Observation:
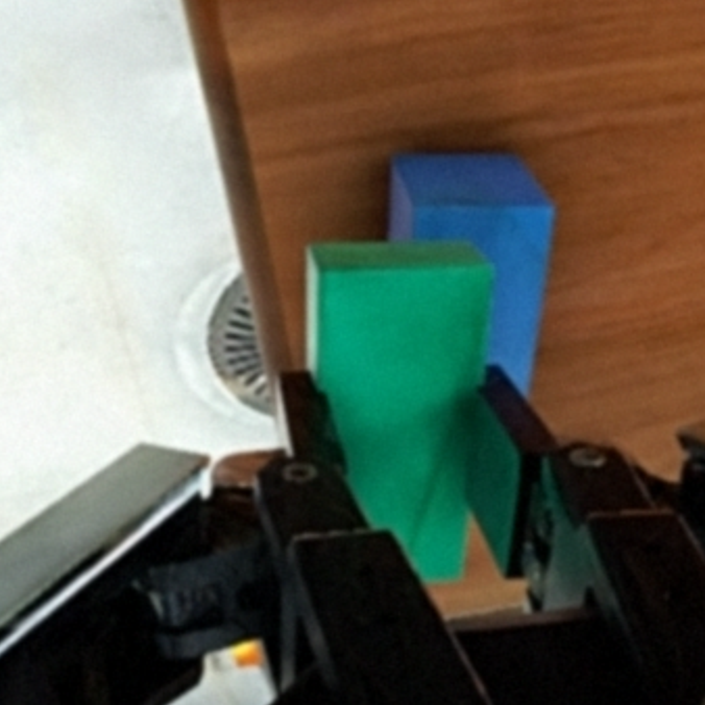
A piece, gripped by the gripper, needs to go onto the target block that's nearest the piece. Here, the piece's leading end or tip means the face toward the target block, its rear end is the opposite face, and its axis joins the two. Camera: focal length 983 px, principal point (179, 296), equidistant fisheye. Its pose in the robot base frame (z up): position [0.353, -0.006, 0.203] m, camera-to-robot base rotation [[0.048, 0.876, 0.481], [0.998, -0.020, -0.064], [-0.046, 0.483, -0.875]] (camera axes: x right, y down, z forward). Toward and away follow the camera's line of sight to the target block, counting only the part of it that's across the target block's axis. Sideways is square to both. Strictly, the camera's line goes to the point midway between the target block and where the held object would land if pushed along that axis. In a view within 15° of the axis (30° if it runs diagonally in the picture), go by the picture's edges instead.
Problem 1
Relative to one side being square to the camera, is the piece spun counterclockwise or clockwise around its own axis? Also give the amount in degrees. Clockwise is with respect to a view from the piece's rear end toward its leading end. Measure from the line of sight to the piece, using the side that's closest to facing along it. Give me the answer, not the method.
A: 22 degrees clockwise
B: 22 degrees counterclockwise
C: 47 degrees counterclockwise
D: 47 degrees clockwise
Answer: A
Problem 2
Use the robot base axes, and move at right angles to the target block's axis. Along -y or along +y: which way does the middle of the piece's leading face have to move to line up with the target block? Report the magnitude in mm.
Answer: +y, 23.6 mm
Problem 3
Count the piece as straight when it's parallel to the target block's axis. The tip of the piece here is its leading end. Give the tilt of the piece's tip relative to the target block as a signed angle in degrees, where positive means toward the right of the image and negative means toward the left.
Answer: -5°
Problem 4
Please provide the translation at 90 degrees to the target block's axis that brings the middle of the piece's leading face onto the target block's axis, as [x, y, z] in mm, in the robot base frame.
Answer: [5.3, 23.6, 0.0]
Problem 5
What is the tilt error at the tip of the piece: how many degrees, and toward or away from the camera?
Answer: 7° away from the camera
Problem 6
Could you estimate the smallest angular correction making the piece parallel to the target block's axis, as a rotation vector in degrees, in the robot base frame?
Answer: [2, 9, 0]
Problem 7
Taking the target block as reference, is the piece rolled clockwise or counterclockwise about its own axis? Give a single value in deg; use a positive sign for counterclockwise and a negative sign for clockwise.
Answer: 0
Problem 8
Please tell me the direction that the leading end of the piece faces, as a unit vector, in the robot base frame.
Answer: [0.15, -0.04, -0.99]
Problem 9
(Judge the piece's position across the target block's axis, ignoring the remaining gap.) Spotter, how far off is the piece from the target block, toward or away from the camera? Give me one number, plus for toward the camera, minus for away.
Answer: +12.9 mm
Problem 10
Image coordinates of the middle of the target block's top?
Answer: (472, 336)
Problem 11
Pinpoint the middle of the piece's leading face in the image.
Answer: (382, 401)
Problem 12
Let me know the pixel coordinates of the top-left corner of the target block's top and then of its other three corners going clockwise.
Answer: (413, 206), (557, 205), (520, 446), (394, 451)
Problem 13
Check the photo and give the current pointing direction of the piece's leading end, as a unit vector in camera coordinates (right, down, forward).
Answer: [0.01, -0.34, 0.94]
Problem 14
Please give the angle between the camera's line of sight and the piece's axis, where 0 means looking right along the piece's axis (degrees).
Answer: 28 degrees
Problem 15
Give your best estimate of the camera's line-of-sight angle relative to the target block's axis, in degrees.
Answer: 34 degrees
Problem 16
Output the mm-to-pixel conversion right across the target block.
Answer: 4.7
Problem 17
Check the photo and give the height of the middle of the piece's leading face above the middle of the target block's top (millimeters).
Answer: 30.0 mm
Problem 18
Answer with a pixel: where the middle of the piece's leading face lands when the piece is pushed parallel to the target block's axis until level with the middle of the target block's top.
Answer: (363, 317)
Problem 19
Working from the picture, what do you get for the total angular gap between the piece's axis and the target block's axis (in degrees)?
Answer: 9 degrees
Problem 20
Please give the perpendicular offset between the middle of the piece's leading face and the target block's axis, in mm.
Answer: 24.2 mm
